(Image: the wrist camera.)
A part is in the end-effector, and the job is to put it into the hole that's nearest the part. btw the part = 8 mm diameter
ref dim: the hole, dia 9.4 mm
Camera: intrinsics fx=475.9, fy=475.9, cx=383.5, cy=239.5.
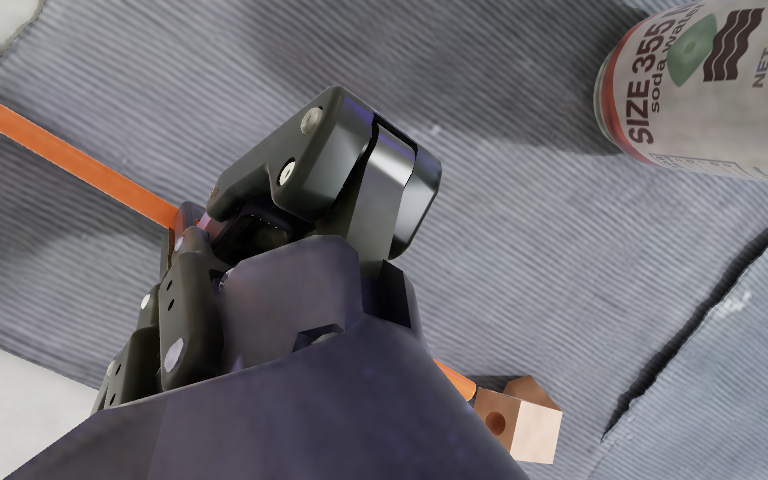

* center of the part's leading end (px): (469, 391)
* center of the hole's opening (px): (495, 423)
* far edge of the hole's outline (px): (485, 420)
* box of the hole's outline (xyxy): [485, 411, 505, 435]
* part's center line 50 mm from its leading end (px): (366, 331)
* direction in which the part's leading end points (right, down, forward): [0.83, 0.52, 0.19]
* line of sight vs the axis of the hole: 30°
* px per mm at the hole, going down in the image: 2.6
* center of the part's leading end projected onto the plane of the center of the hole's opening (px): (489, 396)
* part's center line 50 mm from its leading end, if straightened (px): (387, 369)

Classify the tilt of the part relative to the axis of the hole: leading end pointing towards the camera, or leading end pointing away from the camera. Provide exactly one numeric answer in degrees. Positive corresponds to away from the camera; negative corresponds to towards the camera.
-27

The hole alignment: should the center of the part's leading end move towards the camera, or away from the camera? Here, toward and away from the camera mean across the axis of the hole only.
towards

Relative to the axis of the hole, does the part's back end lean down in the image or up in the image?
up

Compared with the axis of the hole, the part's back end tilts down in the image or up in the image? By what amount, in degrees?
up, 15°
